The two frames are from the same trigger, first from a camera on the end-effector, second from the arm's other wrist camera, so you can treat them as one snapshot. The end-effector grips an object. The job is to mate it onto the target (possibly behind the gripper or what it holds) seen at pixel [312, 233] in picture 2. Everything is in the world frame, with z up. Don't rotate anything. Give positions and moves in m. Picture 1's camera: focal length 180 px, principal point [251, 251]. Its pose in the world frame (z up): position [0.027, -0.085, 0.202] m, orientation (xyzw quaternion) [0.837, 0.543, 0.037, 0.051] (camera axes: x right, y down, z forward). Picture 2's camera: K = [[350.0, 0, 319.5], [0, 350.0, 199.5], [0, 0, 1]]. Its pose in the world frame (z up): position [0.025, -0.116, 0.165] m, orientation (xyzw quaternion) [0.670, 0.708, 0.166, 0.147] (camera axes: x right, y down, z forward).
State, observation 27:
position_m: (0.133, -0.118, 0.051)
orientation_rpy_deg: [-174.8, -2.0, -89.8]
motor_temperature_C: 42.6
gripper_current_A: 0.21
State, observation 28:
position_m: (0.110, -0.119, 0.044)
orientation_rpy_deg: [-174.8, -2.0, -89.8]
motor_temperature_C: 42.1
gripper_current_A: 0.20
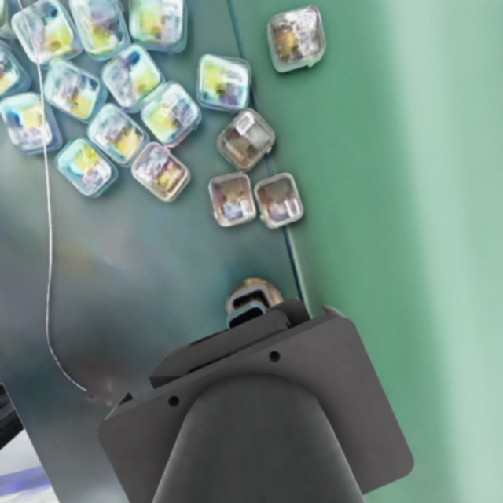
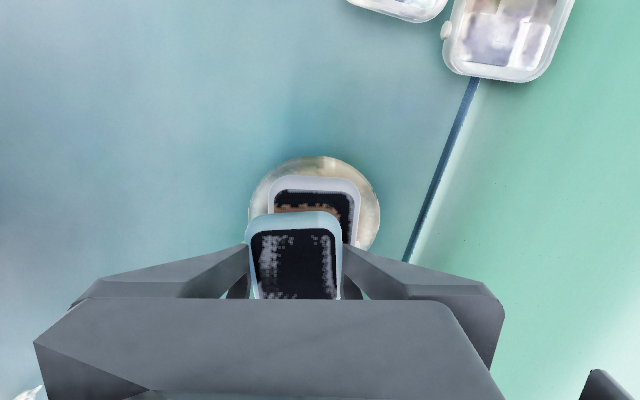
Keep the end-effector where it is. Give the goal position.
(0.110, -0.119, 0.044)
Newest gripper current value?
0.20 A
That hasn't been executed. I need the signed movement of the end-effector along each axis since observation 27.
(-0.023, -0.001, -0.007)
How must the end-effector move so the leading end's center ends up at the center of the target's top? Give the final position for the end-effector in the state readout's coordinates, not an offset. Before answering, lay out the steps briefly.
Now at (0.110, -0.119, 0.044)
Move by (-0.010, 0.006, -0.002)
x: 0.110 - 0.010 = 0.100
y: -0.119 + 0.006 = -0.113
z: 0.044 - 0.002 = 0.042
So: (0.100, -0.113, 0.042)
